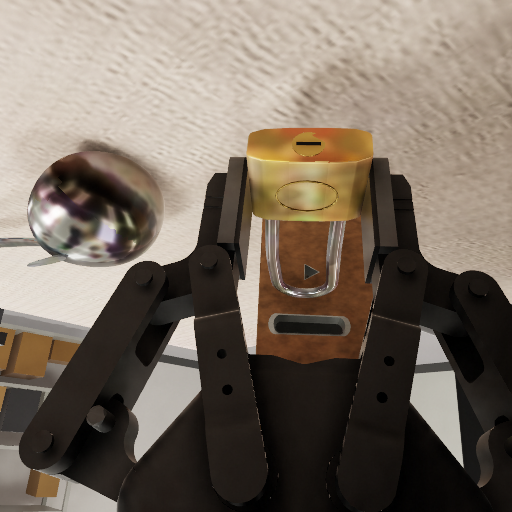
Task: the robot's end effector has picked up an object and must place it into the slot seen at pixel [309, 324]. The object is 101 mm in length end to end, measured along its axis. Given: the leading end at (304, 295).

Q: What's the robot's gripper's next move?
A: Swing the object's tail end 10.1° towards the camera, pivoting on its leading end. Shift the object 3.4 mm right and 10.9 mm towards the camera. Then guide it straight in.
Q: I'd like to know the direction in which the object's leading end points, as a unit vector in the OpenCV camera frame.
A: [0.07, 0.54, 0.84]
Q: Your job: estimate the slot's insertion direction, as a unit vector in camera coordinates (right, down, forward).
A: [0.08, 0.38, 0.92]
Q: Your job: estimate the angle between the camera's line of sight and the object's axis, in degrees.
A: 27.8
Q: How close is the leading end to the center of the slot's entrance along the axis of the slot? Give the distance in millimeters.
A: Unclear from nearly end-on: roughly 2 to 27 mm. A look from the side would help.
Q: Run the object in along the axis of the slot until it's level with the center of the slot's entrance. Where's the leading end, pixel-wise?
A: (304, 303)
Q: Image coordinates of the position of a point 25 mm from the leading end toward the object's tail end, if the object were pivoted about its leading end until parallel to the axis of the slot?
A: (305, 278)
